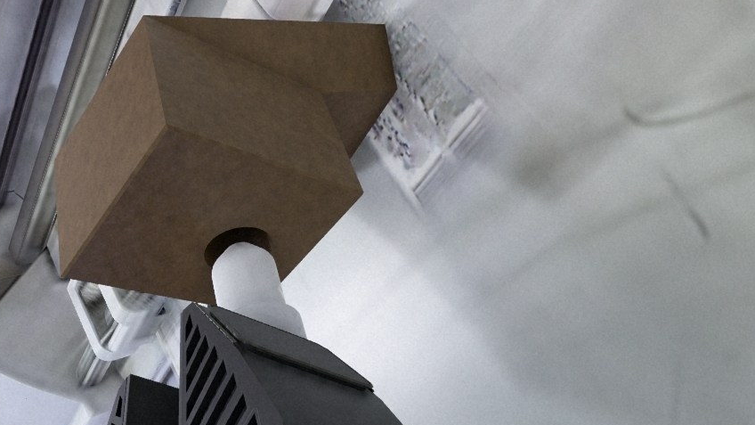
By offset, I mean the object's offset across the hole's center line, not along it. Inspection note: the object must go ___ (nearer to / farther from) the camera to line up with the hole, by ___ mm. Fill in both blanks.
Farther from, 6.6 mm
